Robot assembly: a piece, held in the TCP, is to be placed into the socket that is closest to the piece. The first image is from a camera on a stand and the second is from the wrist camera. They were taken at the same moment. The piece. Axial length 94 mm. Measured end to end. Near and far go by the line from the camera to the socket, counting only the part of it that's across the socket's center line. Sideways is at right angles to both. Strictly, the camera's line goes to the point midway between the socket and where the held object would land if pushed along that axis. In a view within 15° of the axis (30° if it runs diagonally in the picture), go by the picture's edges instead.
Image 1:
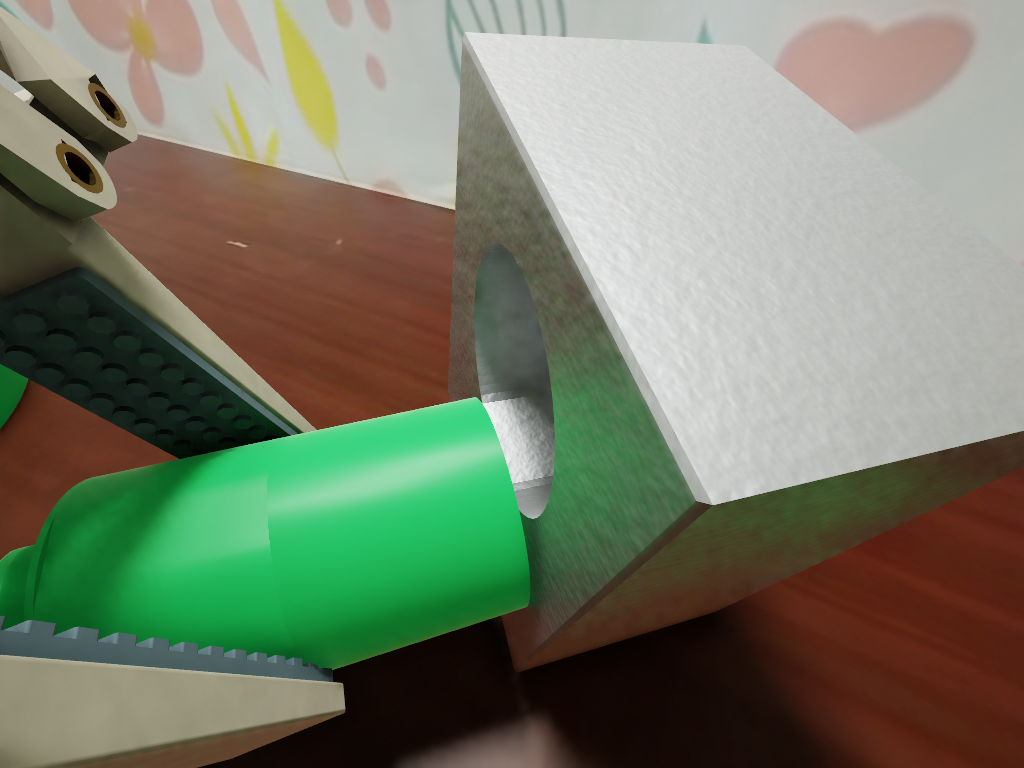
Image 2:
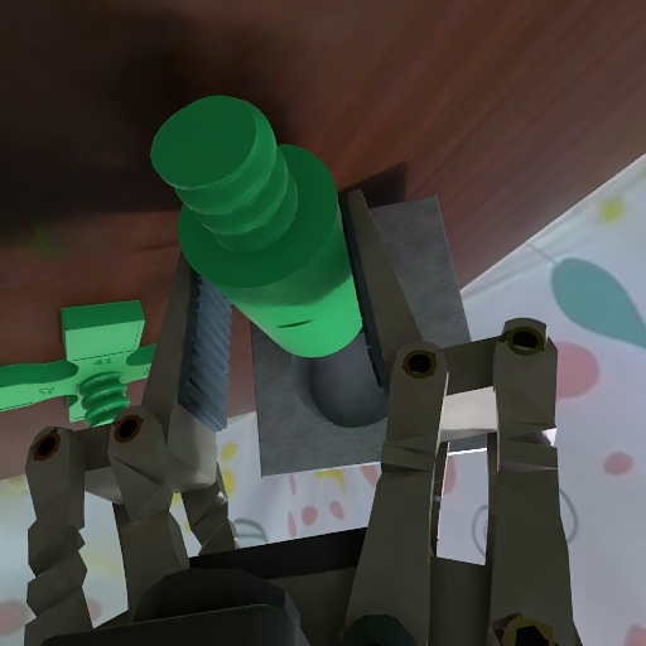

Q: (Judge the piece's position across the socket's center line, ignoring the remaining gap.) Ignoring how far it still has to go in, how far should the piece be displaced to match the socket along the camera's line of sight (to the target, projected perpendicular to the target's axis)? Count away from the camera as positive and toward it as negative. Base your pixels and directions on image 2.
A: -27.2 mm
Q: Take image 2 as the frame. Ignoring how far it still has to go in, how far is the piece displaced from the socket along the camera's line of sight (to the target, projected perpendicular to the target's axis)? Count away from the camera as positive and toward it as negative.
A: +27.2 mm
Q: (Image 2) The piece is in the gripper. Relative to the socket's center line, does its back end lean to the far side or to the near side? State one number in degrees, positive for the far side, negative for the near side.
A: 3.4
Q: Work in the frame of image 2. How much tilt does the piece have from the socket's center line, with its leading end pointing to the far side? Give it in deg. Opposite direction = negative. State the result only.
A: -3.4
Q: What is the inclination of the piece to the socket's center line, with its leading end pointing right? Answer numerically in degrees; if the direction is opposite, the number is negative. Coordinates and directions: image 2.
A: 0.9
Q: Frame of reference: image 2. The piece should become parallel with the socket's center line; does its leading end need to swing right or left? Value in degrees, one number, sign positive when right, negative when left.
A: -0.9
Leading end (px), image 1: (495,498)
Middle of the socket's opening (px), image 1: (505,382)
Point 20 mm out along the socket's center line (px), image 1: (388,399)
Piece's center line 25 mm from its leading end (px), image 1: (369,531)
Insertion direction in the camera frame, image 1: [0.96, -0.14, 0.26]
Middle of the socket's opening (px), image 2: (350,363)
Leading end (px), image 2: (314,306)
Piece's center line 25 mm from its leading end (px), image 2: (298,280)
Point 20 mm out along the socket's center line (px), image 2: (344,352)
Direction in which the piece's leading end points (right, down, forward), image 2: [0.21, 0.32, 0.92]
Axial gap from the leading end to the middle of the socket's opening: 1.8 mm
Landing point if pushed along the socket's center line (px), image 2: (315,307)
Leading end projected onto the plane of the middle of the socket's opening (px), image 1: (504,496)
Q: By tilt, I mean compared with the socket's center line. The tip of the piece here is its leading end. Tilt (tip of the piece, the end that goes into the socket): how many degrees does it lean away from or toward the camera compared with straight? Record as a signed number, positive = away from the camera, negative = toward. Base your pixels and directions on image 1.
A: -1.5°
